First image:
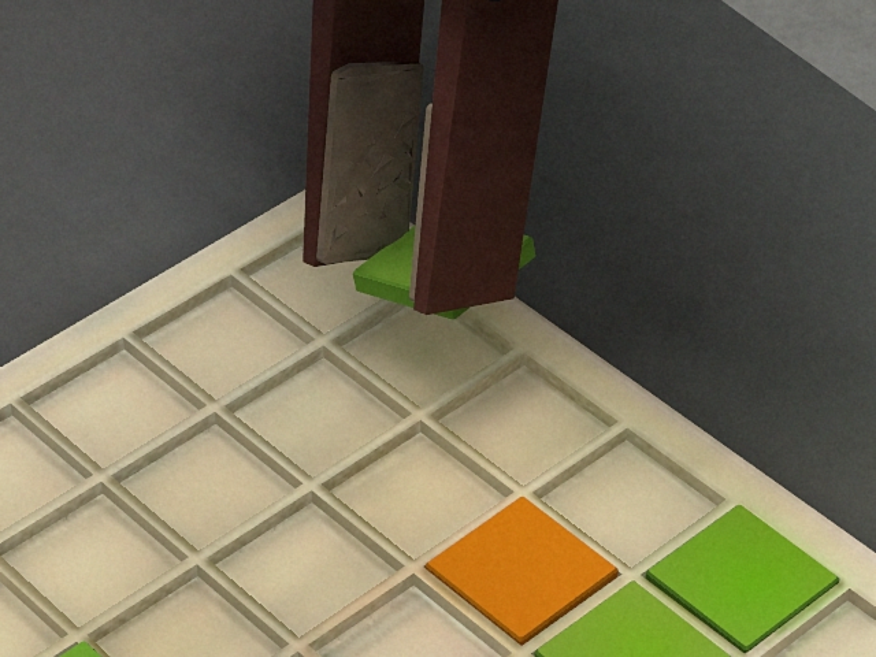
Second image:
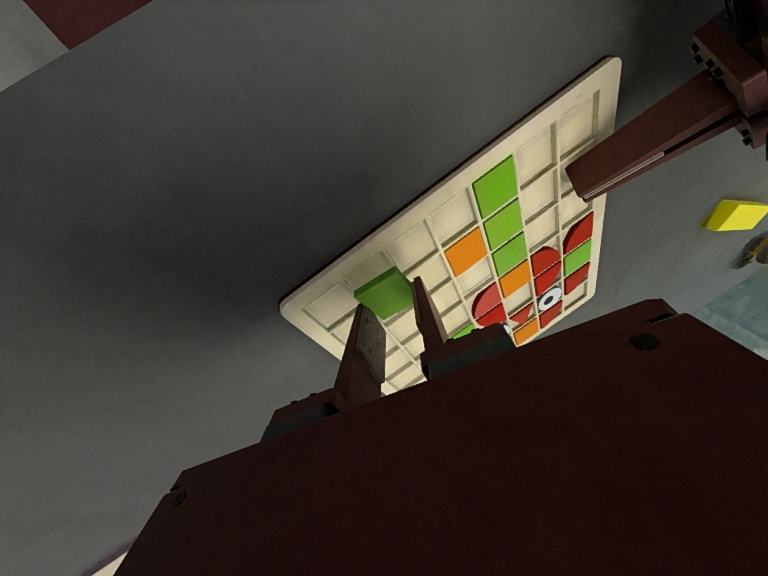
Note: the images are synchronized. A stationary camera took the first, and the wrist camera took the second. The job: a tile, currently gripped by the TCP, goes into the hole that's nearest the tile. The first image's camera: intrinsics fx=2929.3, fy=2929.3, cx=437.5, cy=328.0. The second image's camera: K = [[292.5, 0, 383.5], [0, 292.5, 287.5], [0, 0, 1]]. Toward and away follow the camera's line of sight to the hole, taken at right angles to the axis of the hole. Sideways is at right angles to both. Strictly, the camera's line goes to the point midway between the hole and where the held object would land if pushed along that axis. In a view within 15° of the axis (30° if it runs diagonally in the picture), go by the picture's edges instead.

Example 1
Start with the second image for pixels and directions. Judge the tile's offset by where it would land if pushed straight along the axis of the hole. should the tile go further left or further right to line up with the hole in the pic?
further left
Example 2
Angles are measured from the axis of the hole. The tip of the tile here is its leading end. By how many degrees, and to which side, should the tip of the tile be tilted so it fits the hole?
16° to the left
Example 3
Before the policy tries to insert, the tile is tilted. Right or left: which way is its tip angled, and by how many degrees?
Right, 16 degrees
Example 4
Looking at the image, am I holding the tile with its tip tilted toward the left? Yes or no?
No
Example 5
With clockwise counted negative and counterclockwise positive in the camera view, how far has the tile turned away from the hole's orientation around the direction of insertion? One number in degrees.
+9°
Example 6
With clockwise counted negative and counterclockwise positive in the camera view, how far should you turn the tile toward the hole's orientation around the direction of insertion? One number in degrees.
-9°
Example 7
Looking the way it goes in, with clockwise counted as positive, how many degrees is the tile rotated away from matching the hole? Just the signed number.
-9
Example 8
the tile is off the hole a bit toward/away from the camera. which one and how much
toward, 3 mm
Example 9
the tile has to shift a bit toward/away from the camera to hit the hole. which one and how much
away, 3 mm
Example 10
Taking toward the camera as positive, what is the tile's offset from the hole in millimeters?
3 mm
